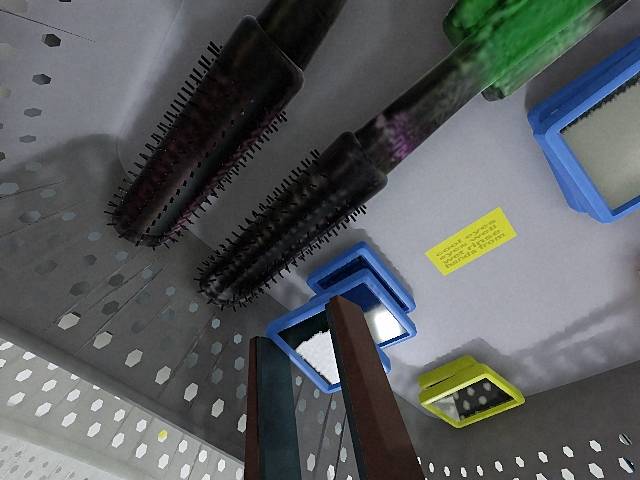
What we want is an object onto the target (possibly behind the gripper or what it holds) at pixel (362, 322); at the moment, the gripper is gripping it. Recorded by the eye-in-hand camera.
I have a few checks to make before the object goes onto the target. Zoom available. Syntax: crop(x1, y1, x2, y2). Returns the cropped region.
crop(120, 140, 460, 480)
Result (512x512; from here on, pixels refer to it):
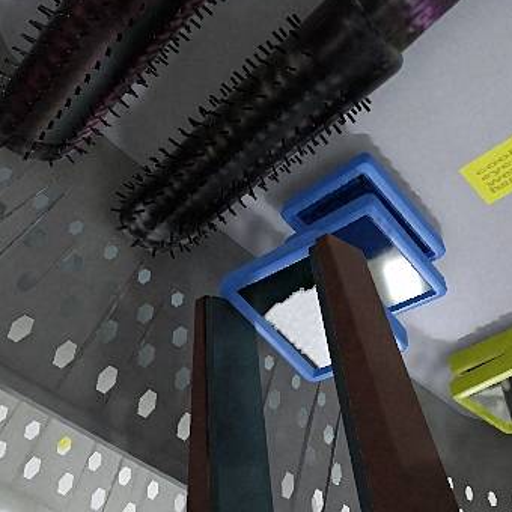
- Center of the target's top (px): (364, 274)
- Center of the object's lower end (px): (315, 303)
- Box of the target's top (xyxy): [278, 201, 449, 332]
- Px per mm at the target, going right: 2.7
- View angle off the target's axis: 46°
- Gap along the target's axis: 1.67 cm
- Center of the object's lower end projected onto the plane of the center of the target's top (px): (318, 267)

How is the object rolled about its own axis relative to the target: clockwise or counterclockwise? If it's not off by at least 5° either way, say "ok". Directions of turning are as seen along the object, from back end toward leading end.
ok

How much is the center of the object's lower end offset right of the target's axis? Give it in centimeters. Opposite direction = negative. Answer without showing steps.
-1.75

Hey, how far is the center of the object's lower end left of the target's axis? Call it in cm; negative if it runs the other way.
1.75

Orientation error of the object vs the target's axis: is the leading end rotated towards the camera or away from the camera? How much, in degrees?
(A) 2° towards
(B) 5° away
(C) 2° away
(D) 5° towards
C

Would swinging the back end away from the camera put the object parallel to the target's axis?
Yes

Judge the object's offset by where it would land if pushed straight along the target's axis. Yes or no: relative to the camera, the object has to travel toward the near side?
No

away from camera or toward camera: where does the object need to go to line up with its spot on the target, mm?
away from camera, 2.2 mm
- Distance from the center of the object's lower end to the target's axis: 1.76 cm
